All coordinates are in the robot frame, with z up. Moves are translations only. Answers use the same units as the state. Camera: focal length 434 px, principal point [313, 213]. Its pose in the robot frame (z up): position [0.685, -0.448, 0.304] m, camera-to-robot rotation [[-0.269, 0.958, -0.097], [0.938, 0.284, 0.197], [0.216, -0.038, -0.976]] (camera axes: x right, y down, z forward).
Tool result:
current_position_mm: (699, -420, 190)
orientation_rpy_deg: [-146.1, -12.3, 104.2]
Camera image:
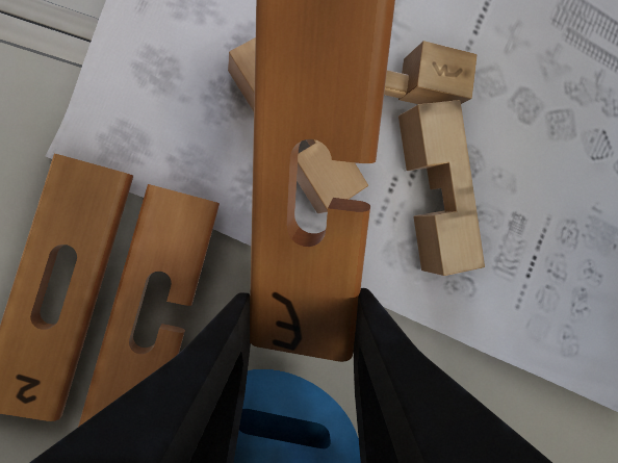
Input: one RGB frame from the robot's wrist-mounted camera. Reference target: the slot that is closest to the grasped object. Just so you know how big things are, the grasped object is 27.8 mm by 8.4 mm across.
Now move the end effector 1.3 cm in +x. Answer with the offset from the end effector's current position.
(13, 0, 0)
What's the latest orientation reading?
[-146.1, -12.3, 104.2]
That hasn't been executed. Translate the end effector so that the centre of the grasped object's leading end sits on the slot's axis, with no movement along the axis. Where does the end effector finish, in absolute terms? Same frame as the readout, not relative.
(699, -415, 190)
